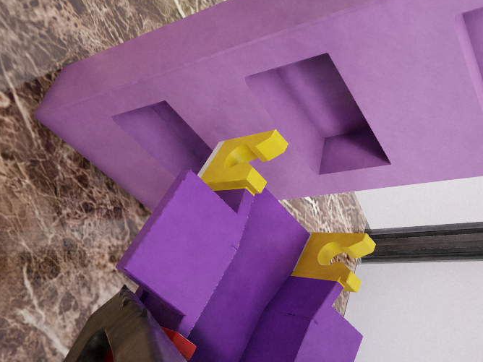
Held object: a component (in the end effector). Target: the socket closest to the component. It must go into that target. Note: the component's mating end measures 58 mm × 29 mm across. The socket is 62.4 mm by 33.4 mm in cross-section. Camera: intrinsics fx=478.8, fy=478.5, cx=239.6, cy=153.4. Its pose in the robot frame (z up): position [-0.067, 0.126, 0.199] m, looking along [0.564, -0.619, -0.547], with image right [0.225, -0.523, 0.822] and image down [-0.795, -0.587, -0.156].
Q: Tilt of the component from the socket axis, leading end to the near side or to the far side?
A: near side
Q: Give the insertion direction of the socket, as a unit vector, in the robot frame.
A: [1.00, 0.00, 0.00]
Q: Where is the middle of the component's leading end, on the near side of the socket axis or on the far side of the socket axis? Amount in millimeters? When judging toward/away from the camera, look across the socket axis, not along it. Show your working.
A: Leading end at (297, 193), socket at (320, 123)
Gap along the axis ≈ 32.4 mm
Pushed straight in, it lands at (310, 121)
Its miss has a component of 0.6 px to the near side
Scale that way ≈ 1.7 px/mm
Offset = 0.6 / 1.7 = 0.4 mm
Answer: 0.4 mm to the near side
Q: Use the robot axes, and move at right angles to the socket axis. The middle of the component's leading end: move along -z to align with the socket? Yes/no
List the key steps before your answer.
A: Move right ≈ 3.8 mm, along [0.00, -0.52, 0.85]
Move to the far side ≈ 0.3 mm, along [0.00, -0.85, -0.52]
z: 3.8 × 0.85 + 0.3 × -0.52 = 3.1 mm
Answer: no
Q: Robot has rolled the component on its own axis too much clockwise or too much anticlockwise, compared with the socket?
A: anticlockwise
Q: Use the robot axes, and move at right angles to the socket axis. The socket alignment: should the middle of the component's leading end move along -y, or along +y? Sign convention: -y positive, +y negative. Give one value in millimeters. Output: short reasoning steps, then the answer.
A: Move right ≈ 3.8 mm, along [0.00, -0.52, 0.85]
Move to the far side ≈ 0.3 mm, along [0.00, -0.85, -0.52]
y: 3.8 × -0.52 + 0.3 × -0.85 = -2.2 mm
Answer: 2.2
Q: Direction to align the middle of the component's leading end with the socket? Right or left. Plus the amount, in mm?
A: 3.8 mm right
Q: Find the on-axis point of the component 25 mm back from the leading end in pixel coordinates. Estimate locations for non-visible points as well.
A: (265, 255)
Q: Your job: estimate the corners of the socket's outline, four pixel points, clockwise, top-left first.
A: (241, 77), (327, 52), (391, 164), (315, 175)
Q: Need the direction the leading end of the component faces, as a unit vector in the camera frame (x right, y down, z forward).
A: [0.46, -0.74, 0.48]
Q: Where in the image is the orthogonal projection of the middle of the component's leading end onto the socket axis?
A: (308, 195)
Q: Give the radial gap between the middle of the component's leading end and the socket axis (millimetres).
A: 3.8
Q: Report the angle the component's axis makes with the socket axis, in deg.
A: 15
